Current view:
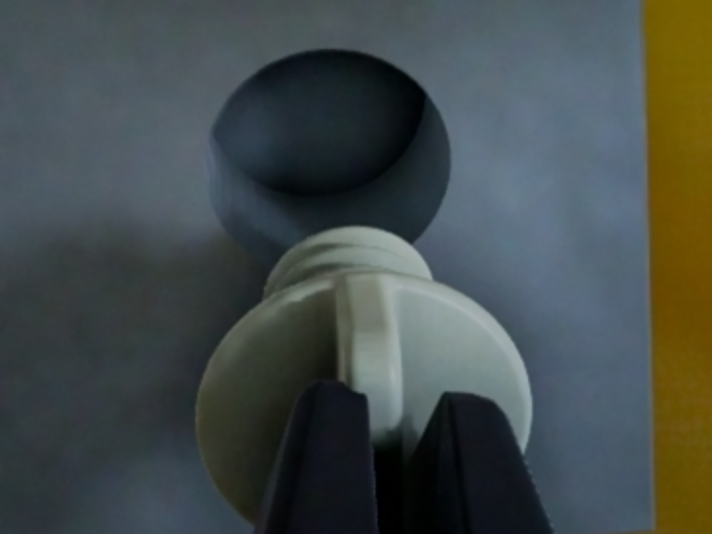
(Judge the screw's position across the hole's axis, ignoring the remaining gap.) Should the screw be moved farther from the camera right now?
No
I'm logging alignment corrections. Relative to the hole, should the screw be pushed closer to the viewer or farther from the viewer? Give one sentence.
It should be pushed closer to the viewer.
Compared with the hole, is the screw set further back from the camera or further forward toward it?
Further back
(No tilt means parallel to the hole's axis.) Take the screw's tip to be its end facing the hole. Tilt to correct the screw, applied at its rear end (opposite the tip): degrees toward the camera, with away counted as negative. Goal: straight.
4°
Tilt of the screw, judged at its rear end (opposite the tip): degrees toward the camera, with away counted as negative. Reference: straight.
-4°
